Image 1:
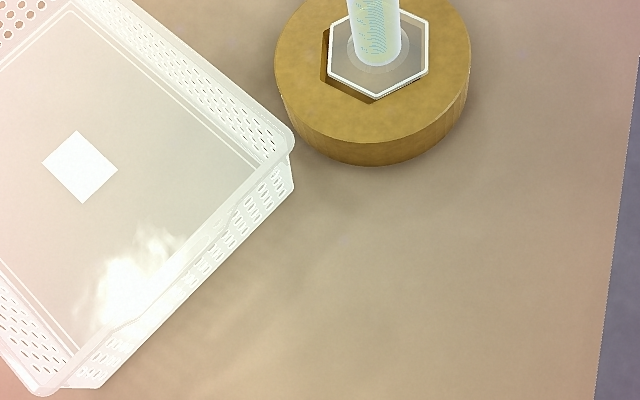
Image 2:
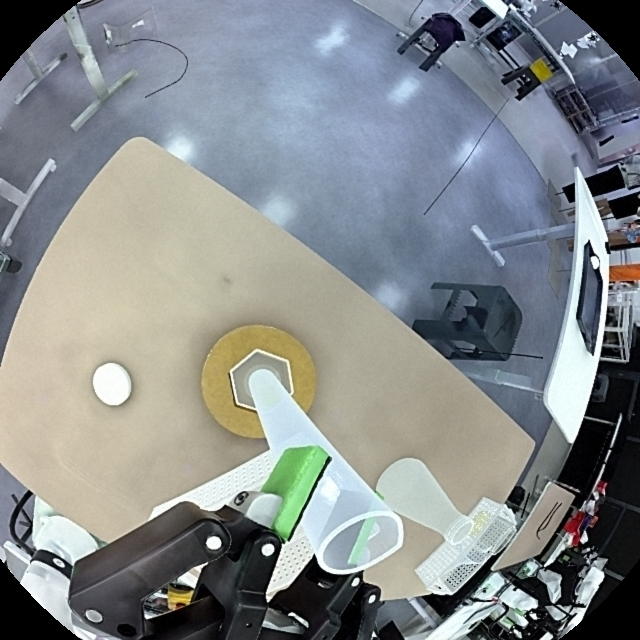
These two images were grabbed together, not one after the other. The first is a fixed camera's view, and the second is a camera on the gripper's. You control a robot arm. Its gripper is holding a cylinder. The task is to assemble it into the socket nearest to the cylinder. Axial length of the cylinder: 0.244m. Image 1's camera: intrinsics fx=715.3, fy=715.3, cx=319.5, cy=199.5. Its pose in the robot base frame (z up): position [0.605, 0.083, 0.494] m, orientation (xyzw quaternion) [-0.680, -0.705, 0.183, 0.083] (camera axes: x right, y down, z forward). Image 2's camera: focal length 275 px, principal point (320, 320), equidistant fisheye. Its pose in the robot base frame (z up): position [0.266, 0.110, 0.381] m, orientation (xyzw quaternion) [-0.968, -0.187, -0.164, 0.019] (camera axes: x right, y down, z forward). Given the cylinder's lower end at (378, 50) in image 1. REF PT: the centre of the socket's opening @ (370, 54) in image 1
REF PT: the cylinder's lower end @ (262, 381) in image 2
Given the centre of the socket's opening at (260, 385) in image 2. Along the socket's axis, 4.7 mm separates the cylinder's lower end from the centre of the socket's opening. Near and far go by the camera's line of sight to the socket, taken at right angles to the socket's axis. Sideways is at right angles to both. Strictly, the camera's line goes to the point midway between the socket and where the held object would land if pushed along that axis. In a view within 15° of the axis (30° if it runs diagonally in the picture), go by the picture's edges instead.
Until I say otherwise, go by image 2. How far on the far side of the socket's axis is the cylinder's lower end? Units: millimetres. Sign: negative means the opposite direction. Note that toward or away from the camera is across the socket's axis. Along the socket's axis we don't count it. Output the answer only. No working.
-4.0
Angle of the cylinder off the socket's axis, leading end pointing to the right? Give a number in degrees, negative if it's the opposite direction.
0
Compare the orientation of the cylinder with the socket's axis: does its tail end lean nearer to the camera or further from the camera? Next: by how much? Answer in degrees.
further, 1°
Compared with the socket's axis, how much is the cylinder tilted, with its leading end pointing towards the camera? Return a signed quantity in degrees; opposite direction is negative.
1
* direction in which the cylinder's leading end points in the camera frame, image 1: [0.14, 0.36, 0.92]
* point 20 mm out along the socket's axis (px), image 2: (262, 389)
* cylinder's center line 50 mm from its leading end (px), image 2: (268, 394)
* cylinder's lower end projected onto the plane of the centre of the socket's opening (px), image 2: (261, 380)
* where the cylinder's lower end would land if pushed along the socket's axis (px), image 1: (378, 53)
